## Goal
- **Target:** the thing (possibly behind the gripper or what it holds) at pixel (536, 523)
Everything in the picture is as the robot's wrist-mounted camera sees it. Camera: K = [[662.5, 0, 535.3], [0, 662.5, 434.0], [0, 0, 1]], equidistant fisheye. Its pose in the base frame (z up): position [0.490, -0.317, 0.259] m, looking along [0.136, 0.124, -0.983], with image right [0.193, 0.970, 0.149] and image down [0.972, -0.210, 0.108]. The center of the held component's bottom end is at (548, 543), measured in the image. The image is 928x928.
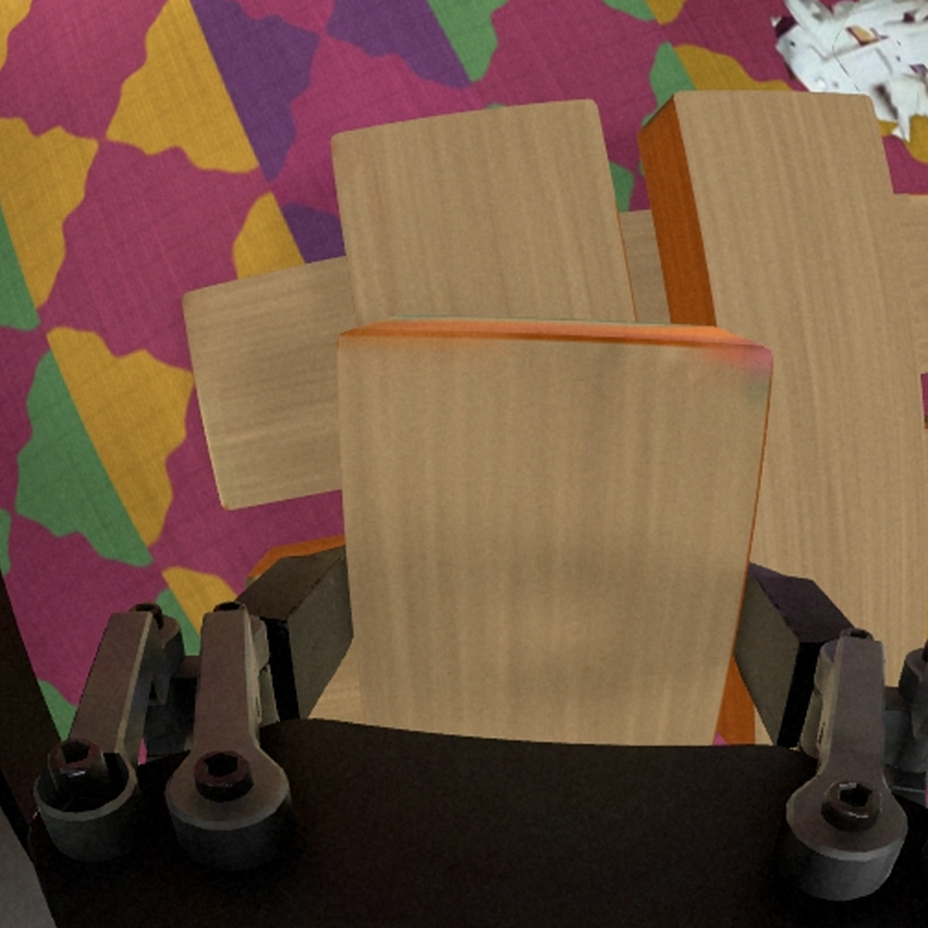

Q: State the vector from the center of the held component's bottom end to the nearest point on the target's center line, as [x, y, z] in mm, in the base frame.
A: [0.9, 0.3, 0.0]
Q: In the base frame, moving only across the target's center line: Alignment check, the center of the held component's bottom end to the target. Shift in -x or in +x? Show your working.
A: Move right ≈ 0.5 mm, along [0.20, 0.98, 0.00]
Move down in the image ≈ 0.8 mm, along [0.98, -0.20, 0.00]
x: 0.5 × 0.2 + 0.8 × 0.98 = 0.9 mm
Answer: +x
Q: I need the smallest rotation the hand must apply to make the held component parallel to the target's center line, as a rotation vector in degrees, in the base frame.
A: [-12, -6, 0]
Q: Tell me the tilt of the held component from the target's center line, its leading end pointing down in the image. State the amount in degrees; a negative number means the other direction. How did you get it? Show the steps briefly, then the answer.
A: Leading end at (548, 543)
30 mm back along its center line: (545, 601)
If it were straight, that would be at (572, 582)
The difference has a component of 18.7 px down in the image
At about 4.53 px/mm, that's 18.7 / 4.53 = 4.1 mm
Its tail end leans asin(4.1 / 30) = 8° that way, so its leading end points up in the image
Answer: -8
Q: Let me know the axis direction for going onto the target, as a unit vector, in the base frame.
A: [0.00, 0.00, -1.00]
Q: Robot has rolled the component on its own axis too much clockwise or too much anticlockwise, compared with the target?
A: clockwise
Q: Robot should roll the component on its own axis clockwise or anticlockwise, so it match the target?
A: anticlockwise
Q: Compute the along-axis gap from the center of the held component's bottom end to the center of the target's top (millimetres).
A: 23.8 mm
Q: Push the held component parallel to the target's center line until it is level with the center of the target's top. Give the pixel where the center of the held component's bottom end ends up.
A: (534, 521)
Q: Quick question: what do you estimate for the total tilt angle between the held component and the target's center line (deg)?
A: 13 degrees
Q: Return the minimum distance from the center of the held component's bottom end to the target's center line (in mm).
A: 1.0 mm
